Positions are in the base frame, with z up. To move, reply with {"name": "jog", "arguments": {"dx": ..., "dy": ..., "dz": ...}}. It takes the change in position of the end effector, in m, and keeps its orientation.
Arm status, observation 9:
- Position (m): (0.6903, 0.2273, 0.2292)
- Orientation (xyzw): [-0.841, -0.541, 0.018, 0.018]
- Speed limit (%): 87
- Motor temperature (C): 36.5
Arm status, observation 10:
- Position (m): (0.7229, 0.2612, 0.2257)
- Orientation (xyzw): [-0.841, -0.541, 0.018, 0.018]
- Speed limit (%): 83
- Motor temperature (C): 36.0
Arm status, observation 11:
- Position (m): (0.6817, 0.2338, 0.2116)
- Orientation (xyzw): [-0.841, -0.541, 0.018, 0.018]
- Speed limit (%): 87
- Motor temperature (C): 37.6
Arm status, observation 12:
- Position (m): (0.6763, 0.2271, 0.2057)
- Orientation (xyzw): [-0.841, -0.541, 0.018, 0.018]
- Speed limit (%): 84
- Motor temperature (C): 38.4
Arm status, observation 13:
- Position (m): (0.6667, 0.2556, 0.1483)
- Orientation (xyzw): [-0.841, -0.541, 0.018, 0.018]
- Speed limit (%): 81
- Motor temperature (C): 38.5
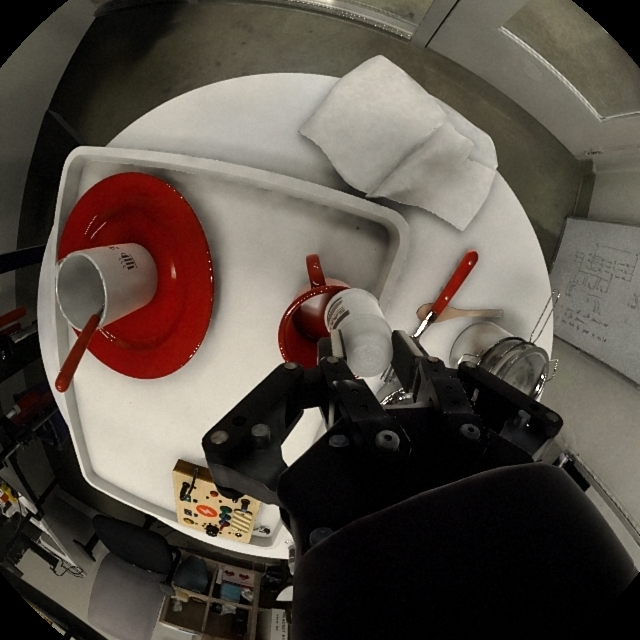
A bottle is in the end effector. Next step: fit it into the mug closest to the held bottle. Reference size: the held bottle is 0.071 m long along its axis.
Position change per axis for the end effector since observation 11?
(-0.0150, 0.0218, -0.0633)

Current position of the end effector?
(0.6667, 0.2556, 0.1483)
